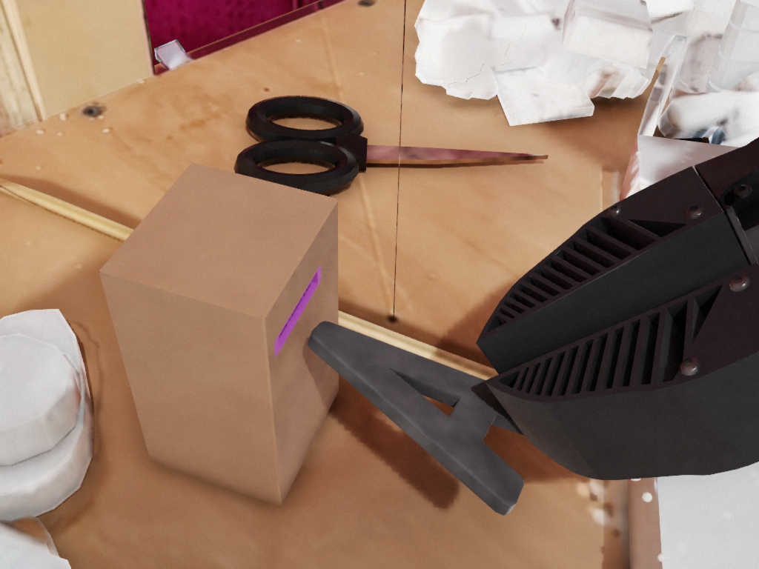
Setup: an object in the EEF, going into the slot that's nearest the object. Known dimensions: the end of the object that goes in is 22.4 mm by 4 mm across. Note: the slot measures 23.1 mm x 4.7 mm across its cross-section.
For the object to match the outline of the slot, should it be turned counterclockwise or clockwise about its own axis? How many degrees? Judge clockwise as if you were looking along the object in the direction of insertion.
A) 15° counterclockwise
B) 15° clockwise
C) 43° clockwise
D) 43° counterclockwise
A
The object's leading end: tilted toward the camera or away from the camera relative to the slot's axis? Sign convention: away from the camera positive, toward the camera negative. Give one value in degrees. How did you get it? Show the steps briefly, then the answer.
If it were straight, the object would be seen about 74° from end-on
It's seen about 78° from end-on
Its tail end leans 78 - 74 = 4° away from the camera, so its leading end points toward the camera
=> -4
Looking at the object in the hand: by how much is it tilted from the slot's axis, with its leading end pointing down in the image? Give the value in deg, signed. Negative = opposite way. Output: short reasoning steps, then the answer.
Leading end at [314, 331]
50 mm back along its center line: [500, 440]
If it were straight, that would be at [521, 391]
The difference has a component of 53.7 px down in the image
At about 4.47 px/mm, that's 53.7 / 4.47 = 12.0 mm
Its tail end leans asin(12.0 / 50) = 14° that way, so its leading end points up in the image
=> -14
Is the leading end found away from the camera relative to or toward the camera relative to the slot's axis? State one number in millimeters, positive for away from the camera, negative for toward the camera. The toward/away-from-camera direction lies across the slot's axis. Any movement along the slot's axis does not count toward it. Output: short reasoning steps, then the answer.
Leading end at [314, 331], slot at [298, 309]
Gap along the axis ≈ 4.3 mm
Pushed straight in, it lands at [297, 326]
Its miss has a component of 3.3 px away from the camera
Scale that way ≈ 1.25 px/mm
Offset = 3.3 / 1.25 = 2.6 mm
=> 2.6
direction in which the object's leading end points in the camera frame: [-0.86, -0.49, 0.17]
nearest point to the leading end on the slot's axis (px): [315, 314]
